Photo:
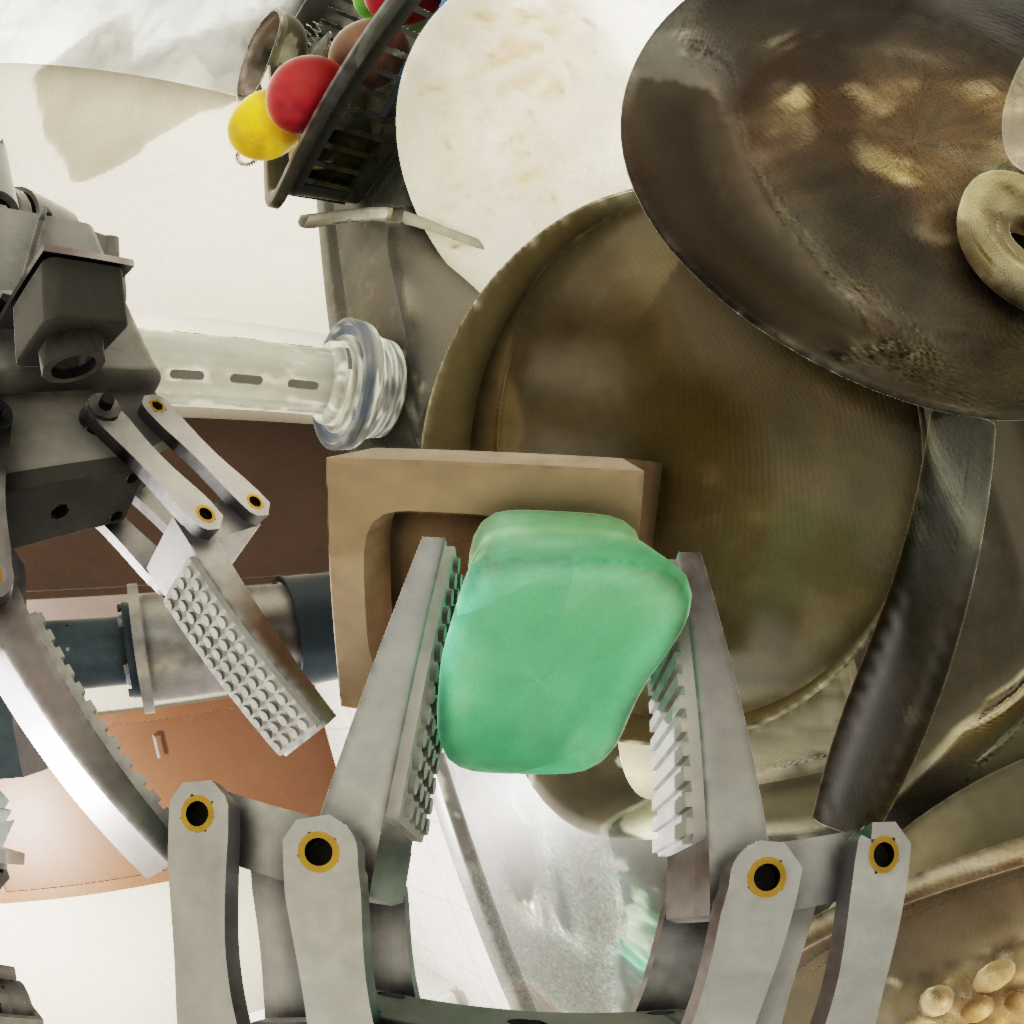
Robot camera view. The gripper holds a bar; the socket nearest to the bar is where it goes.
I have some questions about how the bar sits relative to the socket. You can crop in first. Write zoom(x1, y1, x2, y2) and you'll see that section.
zoom(250, 390, 860, 1000)
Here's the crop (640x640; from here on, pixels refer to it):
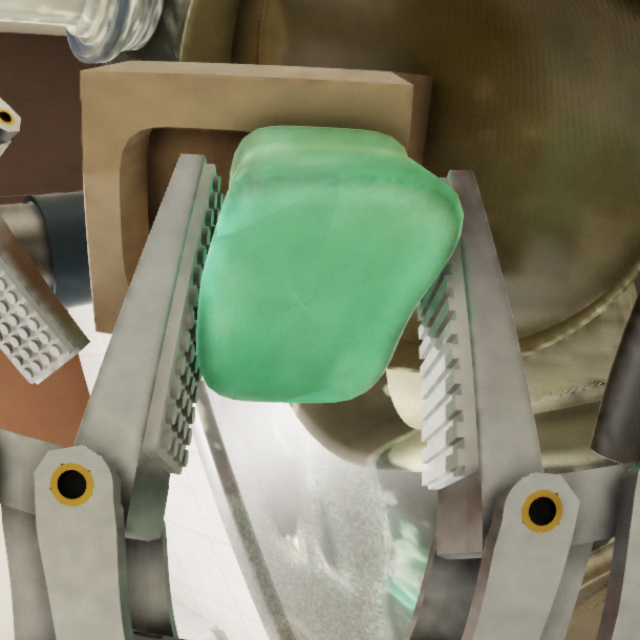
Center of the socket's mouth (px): (201, 226)
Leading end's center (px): (316, 229)
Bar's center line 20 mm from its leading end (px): (317, 257)
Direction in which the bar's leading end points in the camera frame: [0.07, -0.09, 0.99]
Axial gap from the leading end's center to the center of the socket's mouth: 3.7 mm
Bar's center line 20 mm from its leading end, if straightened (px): (317, 266)
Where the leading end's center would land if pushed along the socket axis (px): (316, 223)
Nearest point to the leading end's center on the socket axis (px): (198, 232)
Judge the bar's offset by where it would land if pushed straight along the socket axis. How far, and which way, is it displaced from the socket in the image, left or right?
26.1 mm right
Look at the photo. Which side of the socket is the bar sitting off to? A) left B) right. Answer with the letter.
B
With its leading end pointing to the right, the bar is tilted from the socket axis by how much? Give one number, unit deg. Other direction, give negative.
+1
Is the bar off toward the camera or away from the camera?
toward the camera
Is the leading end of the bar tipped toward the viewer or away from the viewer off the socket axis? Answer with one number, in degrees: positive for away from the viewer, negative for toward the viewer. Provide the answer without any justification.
+5
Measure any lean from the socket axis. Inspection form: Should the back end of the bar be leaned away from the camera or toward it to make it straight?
The back end should be leaned 5° away from the camera.
